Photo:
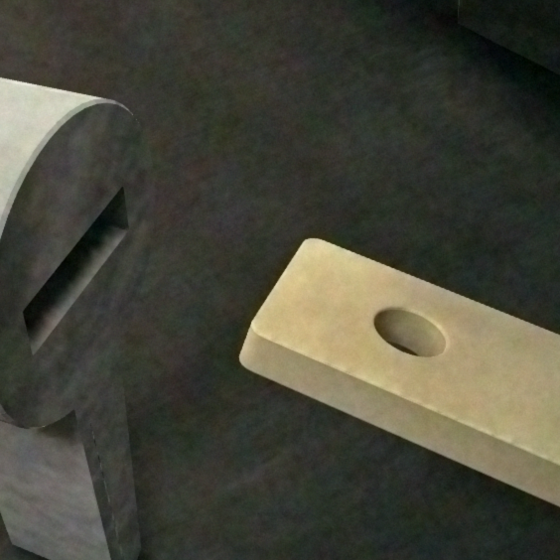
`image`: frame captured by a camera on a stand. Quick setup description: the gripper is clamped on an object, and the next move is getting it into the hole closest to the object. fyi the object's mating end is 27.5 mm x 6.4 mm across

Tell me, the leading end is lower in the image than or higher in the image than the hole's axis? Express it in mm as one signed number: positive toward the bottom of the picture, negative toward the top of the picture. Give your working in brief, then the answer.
Leading end at (270, 295), hole at (79, 267)
Gap along the axis ≈ 29.0 mm
Pushed straight in, it lands at (89, 247)
Its miss has a component of 22.7 px toward the top of the picture
Scale that way ≈ 6.68 px/mm
Offset = 22.7 / 6.68 = 3.4 mm
=> -3.4
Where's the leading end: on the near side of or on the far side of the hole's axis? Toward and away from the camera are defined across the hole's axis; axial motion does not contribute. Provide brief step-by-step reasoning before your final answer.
Leading end at (270, 295), hole at (79, 267)
Gap along the axis ≈ 29.0 mm
Pushed straight in, it lands at (89, 247)
Its miss has a component of 4.0 px to the far side
Scale that way ≈ 2.95 px/mm
Offset = 4.0 / 2.95 = 1.4 mm
=> Far side
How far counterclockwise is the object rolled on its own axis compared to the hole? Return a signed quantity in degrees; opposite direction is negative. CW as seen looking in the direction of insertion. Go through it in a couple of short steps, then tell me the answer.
Across its leading end, its midline runs from (263, 313) to (277, 277)
Matched to the hole, that would run from (265, 310) to (275, 280)
So it's rolled about 13° clockwise
=> -13
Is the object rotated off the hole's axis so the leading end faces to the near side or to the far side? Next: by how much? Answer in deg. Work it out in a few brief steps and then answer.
If it were straight, the object would be seen about 73° from end-on
It's seen about 85° from end-on
Its tail end leans 85 - 73 = 12° to the far side, so its leading end points to the near side
=> Near side, 12 degrees
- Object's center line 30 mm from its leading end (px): (480, 384)
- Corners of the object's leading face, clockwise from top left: (303, 233), (290, 267), (234, 364), (247, 327)
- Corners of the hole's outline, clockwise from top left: (123, 185), (129, 230), (32, 356), (22, 311)
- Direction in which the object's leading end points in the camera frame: [-0.89, -0.39, 0.24]
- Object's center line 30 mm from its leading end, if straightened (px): (491, 354)
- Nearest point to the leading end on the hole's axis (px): (261, 318)
